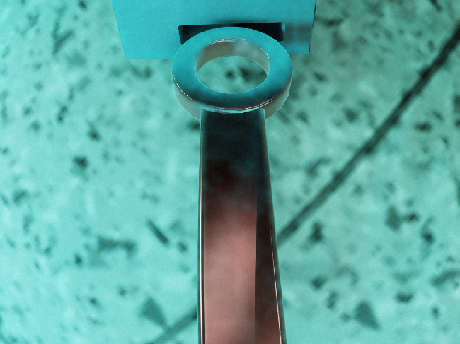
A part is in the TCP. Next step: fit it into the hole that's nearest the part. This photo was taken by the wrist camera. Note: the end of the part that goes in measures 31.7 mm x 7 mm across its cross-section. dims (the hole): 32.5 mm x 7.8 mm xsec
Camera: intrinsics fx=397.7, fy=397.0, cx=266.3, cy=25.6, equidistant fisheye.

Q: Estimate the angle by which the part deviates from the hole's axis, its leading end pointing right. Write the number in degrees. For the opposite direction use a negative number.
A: 1
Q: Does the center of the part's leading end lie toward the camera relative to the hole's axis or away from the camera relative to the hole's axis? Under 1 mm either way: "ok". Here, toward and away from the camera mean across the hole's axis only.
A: toward
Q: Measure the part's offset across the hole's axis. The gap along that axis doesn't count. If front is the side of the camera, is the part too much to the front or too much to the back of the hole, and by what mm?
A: Too much to the front, 2.0 mm.
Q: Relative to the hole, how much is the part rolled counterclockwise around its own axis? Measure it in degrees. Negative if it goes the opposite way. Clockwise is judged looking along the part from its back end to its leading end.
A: -2
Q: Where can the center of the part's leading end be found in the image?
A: (231, 34)
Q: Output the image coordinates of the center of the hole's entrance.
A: (232, 33)
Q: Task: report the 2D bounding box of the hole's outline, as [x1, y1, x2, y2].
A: [177, 21, 285, 44]
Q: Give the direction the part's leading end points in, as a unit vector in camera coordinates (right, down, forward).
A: [-0.08, -0.63, 0.77]
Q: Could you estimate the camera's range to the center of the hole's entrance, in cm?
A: 12.2 cm
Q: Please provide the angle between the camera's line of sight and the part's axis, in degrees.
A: 40
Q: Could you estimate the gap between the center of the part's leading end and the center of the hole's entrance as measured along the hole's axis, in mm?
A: 2.9
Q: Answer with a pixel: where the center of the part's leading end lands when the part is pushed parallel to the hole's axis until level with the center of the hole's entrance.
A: (231, 28)
